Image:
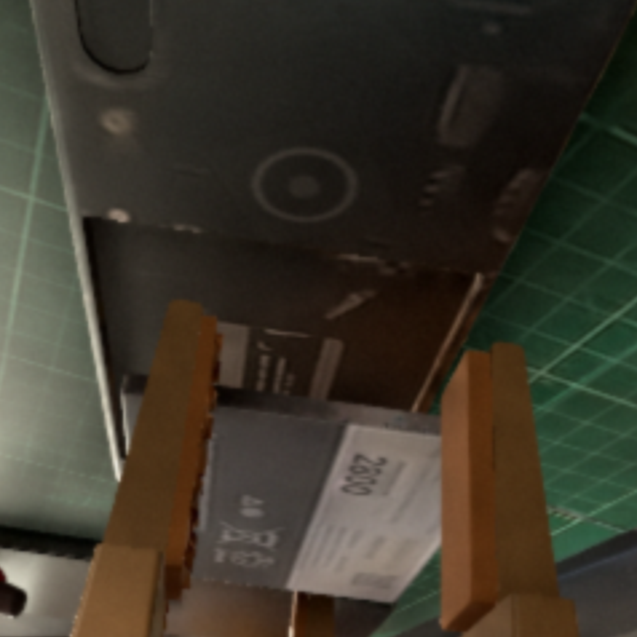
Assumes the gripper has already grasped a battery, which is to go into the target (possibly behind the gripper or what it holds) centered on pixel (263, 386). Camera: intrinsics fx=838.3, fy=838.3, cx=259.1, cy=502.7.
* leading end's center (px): (290, 505)
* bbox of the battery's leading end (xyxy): [123, 368, 521, 590]
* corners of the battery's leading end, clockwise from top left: (123, 368), (521, 425), (394, 590), (140, 556)
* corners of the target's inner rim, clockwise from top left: (79, 214), (487, 273), (378, 494), (119, 459)
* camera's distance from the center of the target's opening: 16.5 cm
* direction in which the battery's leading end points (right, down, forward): [0.10, -0.90, 0.42]
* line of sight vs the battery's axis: 65 deg
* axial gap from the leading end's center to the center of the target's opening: 23 mm
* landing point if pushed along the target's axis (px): (301, 401)
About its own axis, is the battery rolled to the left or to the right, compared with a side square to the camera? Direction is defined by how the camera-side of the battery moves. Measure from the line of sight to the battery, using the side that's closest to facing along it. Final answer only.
right
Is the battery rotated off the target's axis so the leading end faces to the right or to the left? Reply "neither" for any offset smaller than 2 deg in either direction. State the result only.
neither
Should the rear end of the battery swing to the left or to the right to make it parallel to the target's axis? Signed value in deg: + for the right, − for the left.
-1
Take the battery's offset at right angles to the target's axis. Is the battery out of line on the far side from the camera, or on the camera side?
On the far side from the camera, 4 mm.
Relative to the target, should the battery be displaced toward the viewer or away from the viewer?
Toward the viewer
